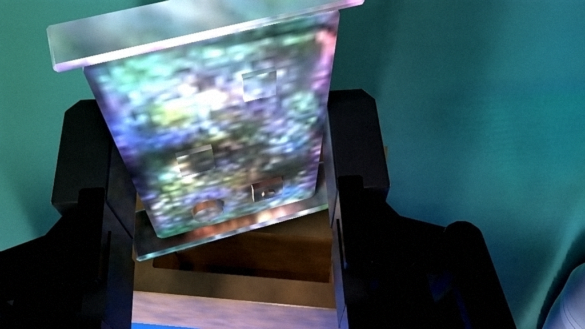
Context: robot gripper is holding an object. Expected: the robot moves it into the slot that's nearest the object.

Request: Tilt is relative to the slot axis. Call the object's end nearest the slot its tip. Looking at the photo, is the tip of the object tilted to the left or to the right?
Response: To the left.
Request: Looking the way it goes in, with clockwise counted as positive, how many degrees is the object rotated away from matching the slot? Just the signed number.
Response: -22.6
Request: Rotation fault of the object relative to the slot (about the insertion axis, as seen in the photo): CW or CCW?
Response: CCW
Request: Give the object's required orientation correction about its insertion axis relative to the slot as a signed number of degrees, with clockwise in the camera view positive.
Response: 22.6°
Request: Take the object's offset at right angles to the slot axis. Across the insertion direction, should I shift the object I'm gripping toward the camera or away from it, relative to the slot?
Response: I should shift it toward the camera.
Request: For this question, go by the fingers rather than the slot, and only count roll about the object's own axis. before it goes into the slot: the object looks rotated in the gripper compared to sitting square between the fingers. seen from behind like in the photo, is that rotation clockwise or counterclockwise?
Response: counterclockwise
